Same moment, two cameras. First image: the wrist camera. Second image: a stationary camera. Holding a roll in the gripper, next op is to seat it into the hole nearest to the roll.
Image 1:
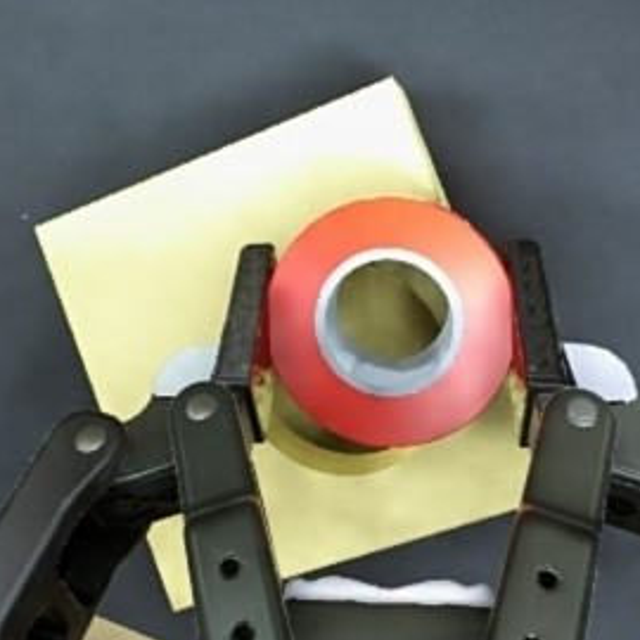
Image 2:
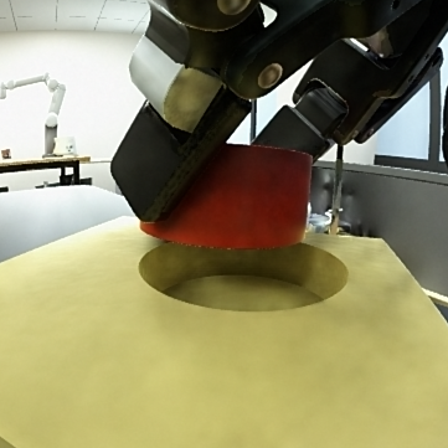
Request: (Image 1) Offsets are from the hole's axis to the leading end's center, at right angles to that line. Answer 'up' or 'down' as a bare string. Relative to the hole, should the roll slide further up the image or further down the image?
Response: down
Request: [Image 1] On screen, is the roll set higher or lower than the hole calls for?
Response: higher
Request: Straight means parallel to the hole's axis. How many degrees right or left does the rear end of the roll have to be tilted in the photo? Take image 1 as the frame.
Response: 4° left.
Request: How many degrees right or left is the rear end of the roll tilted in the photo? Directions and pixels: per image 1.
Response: 4° right.
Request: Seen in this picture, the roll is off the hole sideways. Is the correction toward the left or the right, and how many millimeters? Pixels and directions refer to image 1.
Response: Toward the left, 13.0 mm
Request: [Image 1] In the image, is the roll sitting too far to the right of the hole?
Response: Yes
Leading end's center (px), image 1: (392, 302)
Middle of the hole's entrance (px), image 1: (340, 368)
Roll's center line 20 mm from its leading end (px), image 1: (389, 318)
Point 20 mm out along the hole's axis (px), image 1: (324, 390)
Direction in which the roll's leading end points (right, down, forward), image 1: [0.13, -0.01, 0.99]
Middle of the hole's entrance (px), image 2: (244, 261)
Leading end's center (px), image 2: (222, 228)
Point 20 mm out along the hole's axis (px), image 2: (247, 181)
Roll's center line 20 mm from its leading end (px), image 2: (226, 164)
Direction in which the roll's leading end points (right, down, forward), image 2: [-0.07, 0.98, 0.18]
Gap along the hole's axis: 3.4 mm
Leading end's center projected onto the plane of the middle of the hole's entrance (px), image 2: (222, 238)
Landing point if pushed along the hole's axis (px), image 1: (393, 300)
